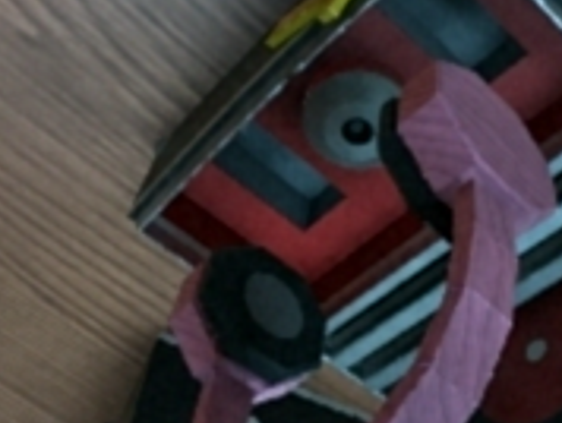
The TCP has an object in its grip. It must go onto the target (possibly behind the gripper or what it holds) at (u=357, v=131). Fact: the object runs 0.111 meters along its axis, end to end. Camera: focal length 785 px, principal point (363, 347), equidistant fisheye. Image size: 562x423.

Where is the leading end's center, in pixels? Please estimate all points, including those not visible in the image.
(354, 201)

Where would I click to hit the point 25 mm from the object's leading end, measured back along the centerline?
(347, 255)

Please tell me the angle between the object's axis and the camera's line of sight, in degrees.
36.6

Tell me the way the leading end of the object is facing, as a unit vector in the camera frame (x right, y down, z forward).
[0.08, -0.73, 0.68]

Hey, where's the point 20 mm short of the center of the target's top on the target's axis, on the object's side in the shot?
(352, 165)

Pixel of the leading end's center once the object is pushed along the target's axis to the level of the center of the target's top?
(362, 143)

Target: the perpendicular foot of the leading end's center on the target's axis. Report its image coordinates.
(349, 188)

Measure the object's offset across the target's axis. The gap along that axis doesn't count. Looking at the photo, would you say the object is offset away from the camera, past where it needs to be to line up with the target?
Yes

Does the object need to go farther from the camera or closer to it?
Closer to the camera, by 4.3 mm.

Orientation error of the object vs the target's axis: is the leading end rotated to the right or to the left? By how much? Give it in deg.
0.5° right
